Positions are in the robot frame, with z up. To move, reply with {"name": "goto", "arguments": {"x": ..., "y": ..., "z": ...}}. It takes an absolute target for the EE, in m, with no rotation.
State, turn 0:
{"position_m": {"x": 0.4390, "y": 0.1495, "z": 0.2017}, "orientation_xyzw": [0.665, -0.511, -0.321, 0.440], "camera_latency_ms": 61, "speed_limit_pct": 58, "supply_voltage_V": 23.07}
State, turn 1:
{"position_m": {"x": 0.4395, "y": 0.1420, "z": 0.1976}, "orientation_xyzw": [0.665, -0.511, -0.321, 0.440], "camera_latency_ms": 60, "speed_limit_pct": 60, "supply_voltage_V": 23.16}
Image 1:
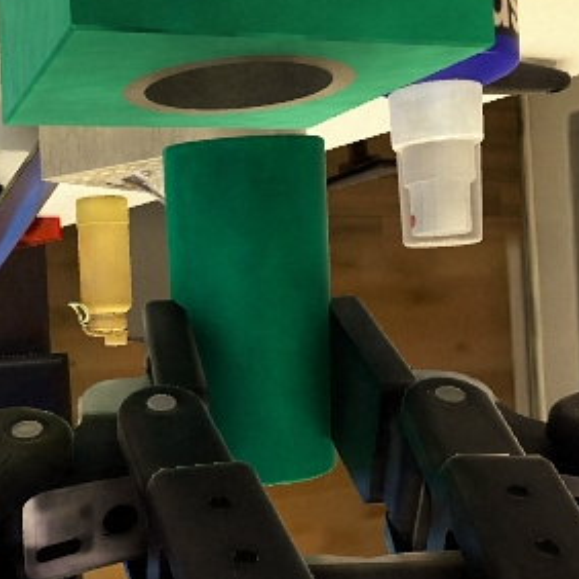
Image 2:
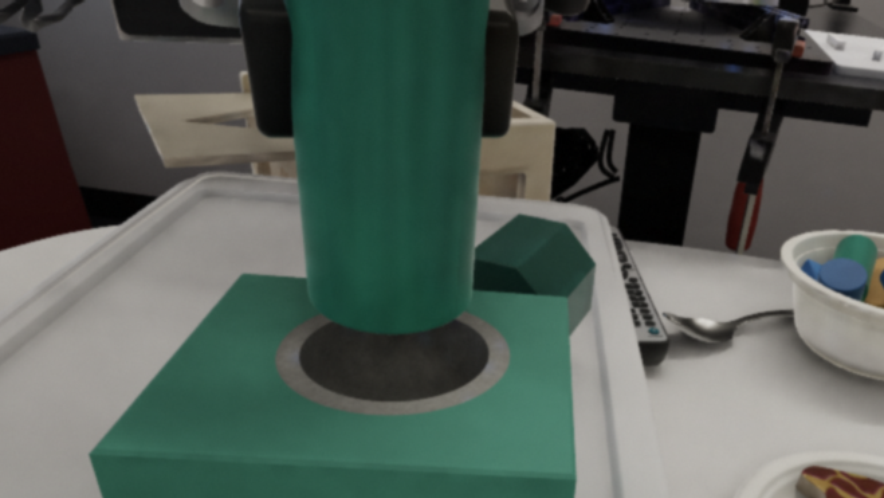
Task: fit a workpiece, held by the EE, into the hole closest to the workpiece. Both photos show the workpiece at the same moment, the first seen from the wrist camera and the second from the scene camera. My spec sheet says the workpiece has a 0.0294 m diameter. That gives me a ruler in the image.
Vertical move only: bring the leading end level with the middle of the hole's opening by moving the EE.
{"name": "goto", "arguments": {"x": 0.4395, "y": 0.1420, "z": 0.1868}}
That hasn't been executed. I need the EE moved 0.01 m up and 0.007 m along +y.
{"name": "goto", "arguments": {"x": 0.4395, "y": 0.1490, "z": 0.2076}}
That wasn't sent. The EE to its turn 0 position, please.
{"name": "goto", "arguments": {"x": 0.4390, "y": 0.1495, "z": 0.2017}}
